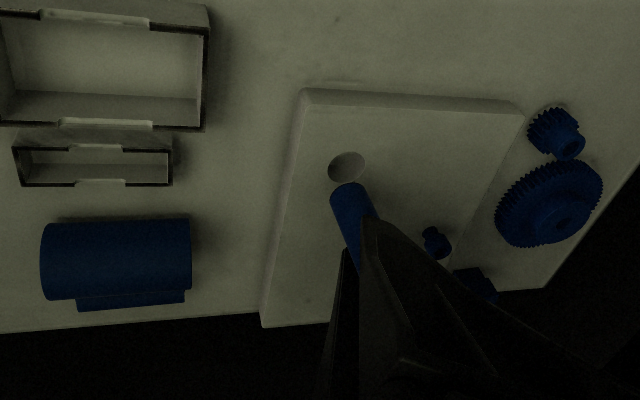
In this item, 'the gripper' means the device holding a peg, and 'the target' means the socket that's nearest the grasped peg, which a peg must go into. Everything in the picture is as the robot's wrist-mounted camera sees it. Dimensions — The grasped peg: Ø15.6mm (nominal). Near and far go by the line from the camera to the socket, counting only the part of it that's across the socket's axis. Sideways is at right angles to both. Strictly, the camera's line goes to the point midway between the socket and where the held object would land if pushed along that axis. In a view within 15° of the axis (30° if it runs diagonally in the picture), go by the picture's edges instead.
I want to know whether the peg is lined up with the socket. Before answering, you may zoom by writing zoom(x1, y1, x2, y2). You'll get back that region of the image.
zoom(260, 130, 370, 240)
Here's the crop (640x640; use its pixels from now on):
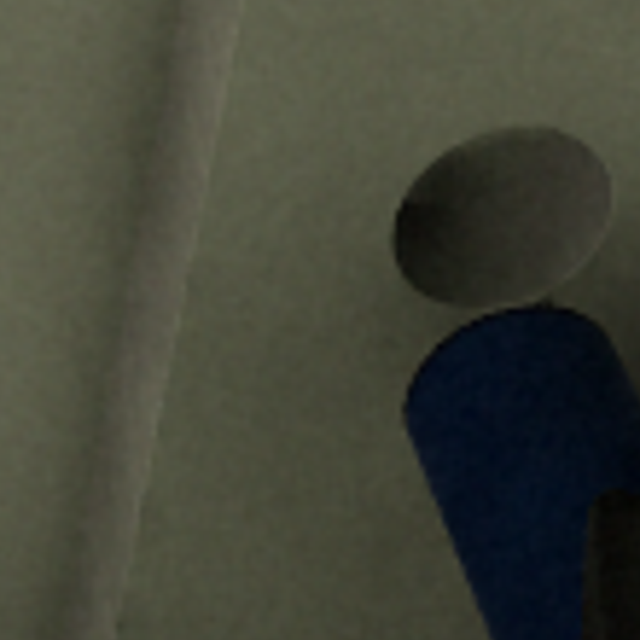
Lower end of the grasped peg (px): [509, 387]
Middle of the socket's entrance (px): [504, 221]
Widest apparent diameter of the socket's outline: 227 px
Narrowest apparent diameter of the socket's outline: 167 px
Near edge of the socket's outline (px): [469, 142]
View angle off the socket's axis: 42°
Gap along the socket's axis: 21 mm
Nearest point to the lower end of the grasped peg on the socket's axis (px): [588, 405]
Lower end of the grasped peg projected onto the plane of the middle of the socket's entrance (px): [429, 203]
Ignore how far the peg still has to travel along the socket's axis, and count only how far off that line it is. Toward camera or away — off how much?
5 mm toward the camera.
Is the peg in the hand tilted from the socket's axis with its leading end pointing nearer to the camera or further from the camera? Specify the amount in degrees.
0°
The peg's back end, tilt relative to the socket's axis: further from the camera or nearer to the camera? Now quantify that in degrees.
0°
